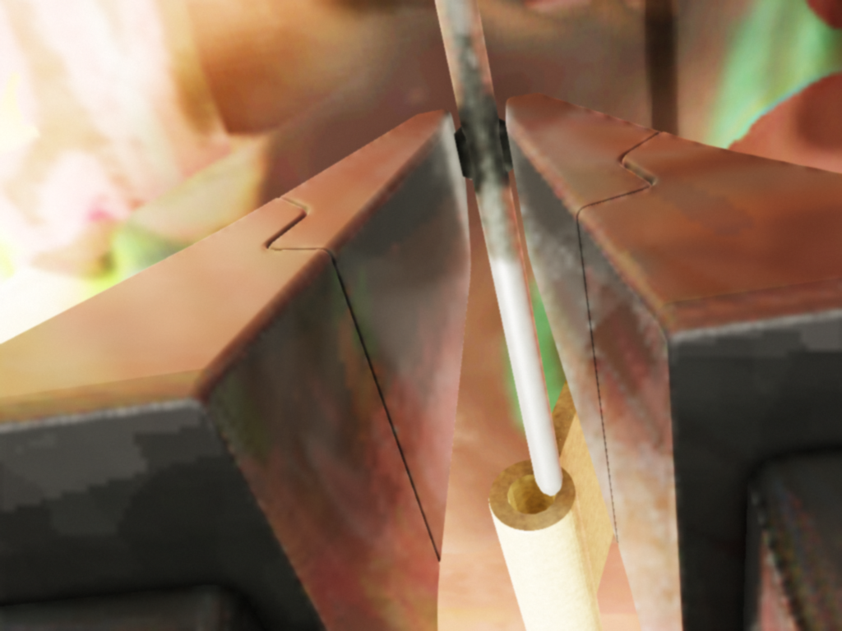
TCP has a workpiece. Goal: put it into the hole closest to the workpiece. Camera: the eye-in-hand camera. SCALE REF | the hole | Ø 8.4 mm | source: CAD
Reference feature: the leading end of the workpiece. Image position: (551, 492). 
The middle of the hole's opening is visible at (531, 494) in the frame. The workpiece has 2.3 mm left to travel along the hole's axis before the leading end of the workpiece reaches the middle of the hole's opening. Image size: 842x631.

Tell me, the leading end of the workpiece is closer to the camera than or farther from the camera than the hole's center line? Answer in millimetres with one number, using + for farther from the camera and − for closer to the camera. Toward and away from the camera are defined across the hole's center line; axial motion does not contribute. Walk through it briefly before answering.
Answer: Leading end at (551, 492), hole at (531, 494)
Gap along the axis ≈ 2.3 mm
Pushed straight in, it lands at (553, 500)
Its miss has a component of 10.4 px closer to the camera
Scale that way ≈ 4.83 px/mm
Offset = 10.4 / 4.83 = 2.2 mm
Answer: -2.2

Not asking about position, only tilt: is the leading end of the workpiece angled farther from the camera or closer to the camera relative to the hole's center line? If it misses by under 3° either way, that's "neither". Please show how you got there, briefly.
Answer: Leading end at (551, 492)
50 mm back along its center line: (506, 259)
If it were straight, that would be at (501, 264)
The difference has a component of 3.8 px farther from the camera
At about 4.73 px/mm, that's 3.8 / 4.73 = 0.8 mm
Its rear end leans asin(0.8 / 50) = 1° that way, so its leading end points closer to the camera
Answer: neither

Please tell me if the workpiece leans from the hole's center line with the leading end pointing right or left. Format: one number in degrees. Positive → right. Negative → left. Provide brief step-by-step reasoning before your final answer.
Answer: Leading end at (551, 492)
50 mm back along its center line: (506, 259)
If it were straight, that would be at (501, 264)
The difference has a component of 6.0 px right
At about 7.61 px/mm, that's 6.0 / 7.61 = 0.8 mm
Its rear end leans asin(0.8 / 50) = 1° that way, so its leading end points left
Answer: -1
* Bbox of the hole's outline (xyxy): [507, 474, 556, 514]
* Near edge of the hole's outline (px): (536, 513)
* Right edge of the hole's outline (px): (555, 488)
